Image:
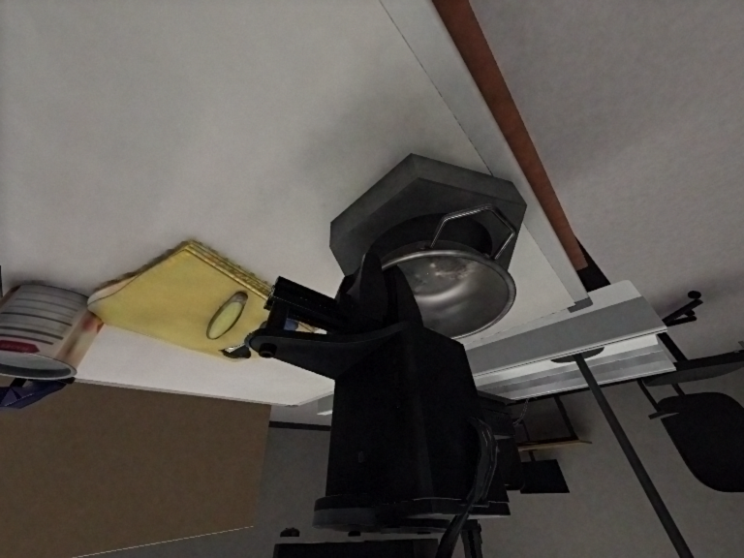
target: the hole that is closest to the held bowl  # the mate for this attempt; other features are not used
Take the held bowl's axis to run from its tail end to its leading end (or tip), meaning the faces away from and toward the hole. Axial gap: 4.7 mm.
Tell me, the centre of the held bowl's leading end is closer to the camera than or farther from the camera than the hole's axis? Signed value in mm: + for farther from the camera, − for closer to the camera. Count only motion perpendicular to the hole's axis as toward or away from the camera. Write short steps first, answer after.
Leading end at x=426, y=273, hole at x=426, y=263
Gap along the axis ≈ 4.7 mm
Pushed straight in, it lands at x=425, y=267
Its miss has a component of 4.3 px farther from the camera
Scale that way ≈ 0.87 px/mm
Offset = 4.3 / 0.87 = 4.9 mm
Final answer: +4.9
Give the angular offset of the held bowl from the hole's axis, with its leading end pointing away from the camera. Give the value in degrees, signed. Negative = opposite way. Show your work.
If it were straight, the held bowl would be seen about 54° from end-on
It's seen about 49° from end-on
Its tail end leans 54 - 49 = 5° closer to the camera, so its leading end points farther from the camera
Final answer: +5
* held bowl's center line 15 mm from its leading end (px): x=428, y=289
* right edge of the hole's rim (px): x=492, y=247
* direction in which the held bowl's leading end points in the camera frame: [0.04, -0.77, 0.64]
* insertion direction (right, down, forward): [-0.06, -0.80, 0.60]
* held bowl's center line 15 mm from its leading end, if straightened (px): x=430, y=290
